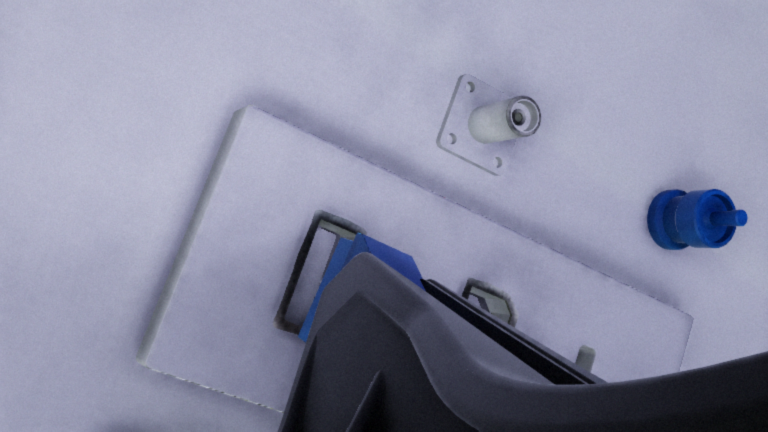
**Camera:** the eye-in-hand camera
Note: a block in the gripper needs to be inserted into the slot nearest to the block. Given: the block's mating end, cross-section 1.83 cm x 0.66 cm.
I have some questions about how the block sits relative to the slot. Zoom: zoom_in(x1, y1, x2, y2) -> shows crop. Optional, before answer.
zoom_in(150, 140, 440, 430)
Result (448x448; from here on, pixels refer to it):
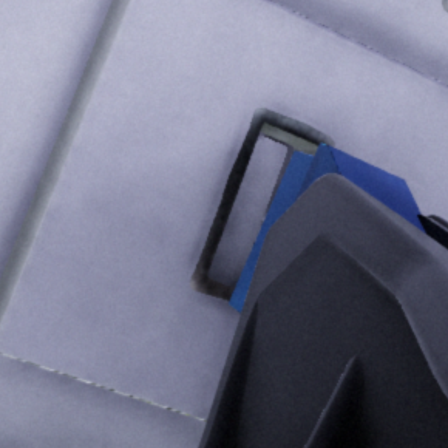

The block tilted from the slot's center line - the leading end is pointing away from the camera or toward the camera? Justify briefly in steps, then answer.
Leading end at (287, 237)
10 mm back along its center line: (319, 253)
If it were straight, that would be at (325, 242)
The difference has a component of 4.4 px toward the camera
At about 8.79 px/mm, that's 4.4 / 8.79 = 0.5 mm
Its tail end leans asin(0.5 / 10) = 3° that way, so its leading end points away from the camera
Answer: away

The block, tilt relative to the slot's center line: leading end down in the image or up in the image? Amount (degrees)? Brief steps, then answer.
Leading end at (287, 237)
10 mm back along its center line: (319, 253)
If it were straight, that would be at (325, 242)
The difference has a component of 12.1 px down in the image
At about 9.73 px/mm, that's 12.1 / 9.73 = 1.2 mm
Its tail end leans asin(1.2 / 10) = 7° that way, so its leading end points up in the image
Answer: up, 7°

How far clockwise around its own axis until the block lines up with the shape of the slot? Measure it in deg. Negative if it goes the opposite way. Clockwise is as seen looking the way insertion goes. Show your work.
Across its leading end, its midline runs from (254, 314) to (320, 161)
Matched to the slot, that would run from (255, 314) to (319, 160)
So it's rolled about 1° clockwise
Answer: -1

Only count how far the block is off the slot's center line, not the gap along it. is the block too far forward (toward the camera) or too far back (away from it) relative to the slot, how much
too far forward, 3.4 mm

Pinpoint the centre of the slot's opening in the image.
(265, 210)

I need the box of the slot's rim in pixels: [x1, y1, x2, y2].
[205, 120, 322, 301]

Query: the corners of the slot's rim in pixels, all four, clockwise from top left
(263, 120), (322, 145), (267, 301), (205, 278)

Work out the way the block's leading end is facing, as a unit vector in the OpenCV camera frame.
[-0.38, -0.09, 0.92]

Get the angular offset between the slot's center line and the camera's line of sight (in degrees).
22°

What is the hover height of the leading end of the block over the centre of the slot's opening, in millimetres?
15.6 mm

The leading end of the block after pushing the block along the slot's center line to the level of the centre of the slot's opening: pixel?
(236, 231)

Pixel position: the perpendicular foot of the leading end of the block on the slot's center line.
(318, 215)
